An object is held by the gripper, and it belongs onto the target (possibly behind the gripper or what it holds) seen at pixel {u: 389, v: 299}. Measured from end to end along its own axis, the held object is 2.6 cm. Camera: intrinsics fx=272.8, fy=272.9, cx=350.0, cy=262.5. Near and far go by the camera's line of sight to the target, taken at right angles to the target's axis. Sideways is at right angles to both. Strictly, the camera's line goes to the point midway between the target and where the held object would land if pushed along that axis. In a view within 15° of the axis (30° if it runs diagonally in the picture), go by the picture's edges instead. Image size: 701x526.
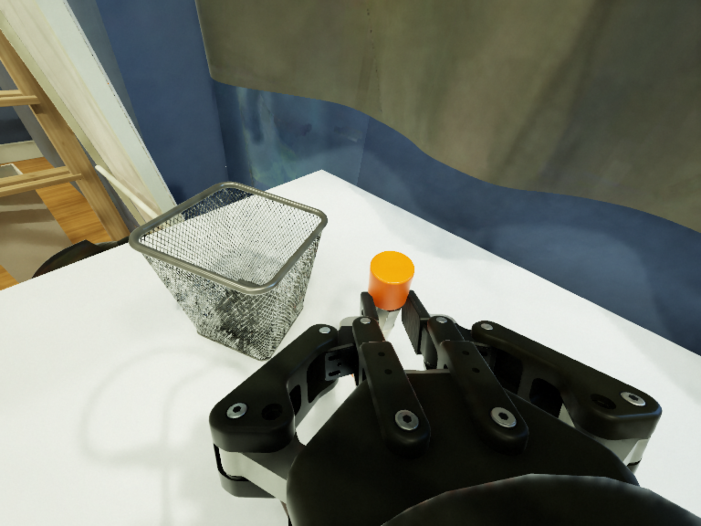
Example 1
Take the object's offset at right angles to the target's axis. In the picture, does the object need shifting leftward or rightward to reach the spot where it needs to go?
It needs shifting rightward.
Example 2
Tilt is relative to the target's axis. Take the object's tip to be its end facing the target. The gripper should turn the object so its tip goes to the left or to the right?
So the tip goes to the left.
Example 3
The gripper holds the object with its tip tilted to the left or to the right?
The tip is tilted to the right.
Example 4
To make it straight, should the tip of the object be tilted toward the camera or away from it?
The tip should be tilted 8° toward the camera.
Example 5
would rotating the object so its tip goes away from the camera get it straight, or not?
no
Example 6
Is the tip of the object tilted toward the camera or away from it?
away
